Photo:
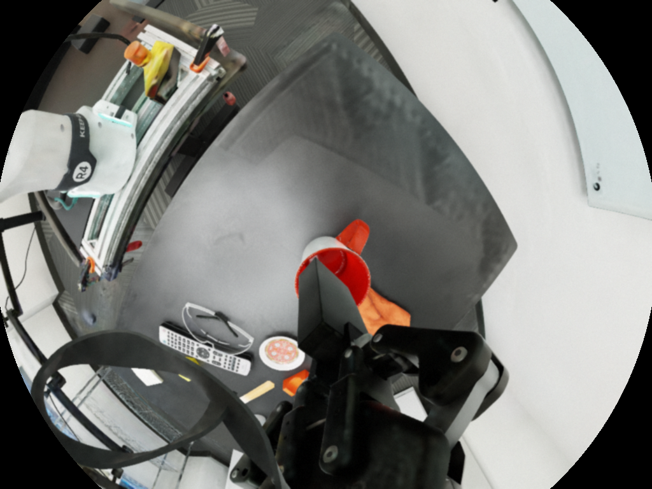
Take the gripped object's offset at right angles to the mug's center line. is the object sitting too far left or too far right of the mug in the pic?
too far left

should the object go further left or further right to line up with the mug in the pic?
further right

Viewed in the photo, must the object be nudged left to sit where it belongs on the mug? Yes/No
No

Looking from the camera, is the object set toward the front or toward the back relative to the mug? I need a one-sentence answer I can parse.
It is set toward the front.
